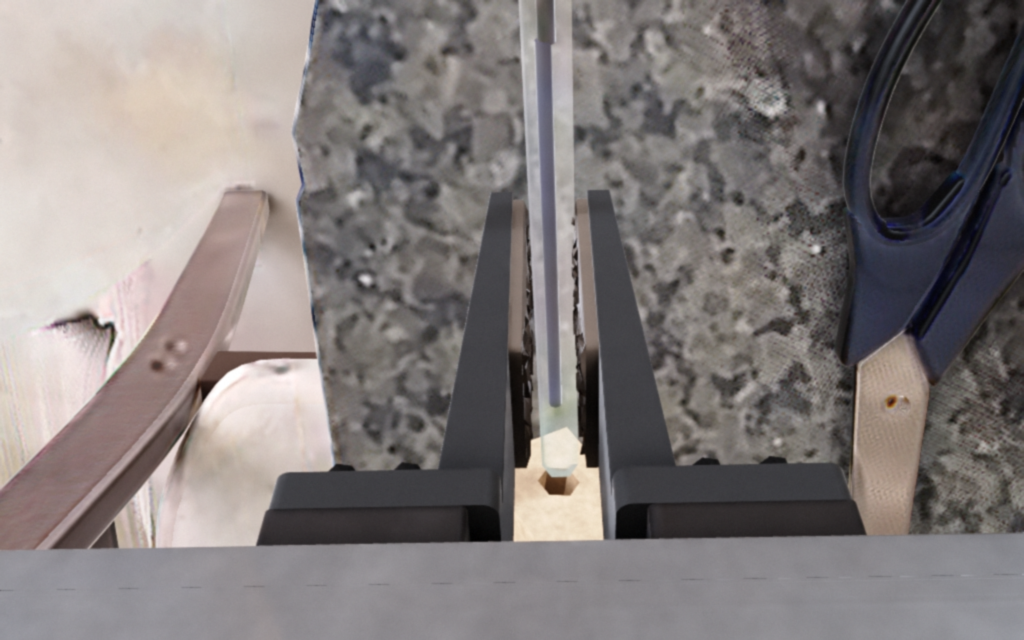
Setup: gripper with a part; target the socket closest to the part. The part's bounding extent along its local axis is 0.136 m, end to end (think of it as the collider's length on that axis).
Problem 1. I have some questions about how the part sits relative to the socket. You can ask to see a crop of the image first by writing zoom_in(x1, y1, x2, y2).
zoom_in(450, 360, 630, 540)
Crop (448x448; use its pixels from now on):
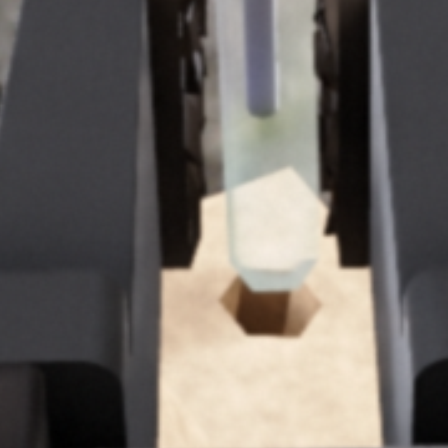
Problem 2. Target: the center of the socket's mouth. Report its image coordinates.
(270, 302)
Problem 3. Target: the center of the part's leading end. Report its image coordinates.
(273, 261)
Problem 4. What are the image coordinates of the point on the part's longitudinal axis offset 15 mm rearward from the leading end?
(270, 148)
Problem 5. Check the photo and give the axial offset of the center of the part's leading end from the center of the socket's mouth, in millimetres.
3.7 mm
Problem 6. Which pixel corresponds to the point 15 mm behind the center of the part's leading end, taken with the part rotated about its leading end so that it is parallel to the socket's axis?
(291, 140)
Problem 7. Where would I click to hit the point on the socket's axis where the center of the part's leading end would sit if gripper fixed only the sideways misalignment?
(274, 273)
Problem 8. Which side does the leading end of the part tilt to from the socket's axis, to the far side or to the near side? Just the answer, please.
Far side
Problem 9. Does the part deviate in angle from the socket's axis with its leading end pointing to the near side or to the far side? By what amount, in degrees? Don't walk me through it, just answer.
Far side, 5°
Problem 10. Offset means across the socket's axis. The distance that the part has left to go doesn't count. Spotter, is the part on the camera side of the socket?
No
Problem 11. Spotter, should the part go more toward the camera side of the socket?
Yes
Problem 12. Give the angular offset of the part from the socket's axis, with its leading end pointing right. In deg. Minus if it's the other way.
7
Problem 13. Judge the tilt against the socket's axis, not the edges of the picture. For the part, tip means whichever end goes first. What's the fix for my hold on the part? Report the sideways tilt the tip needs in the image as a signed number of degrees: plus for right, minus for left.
-7°
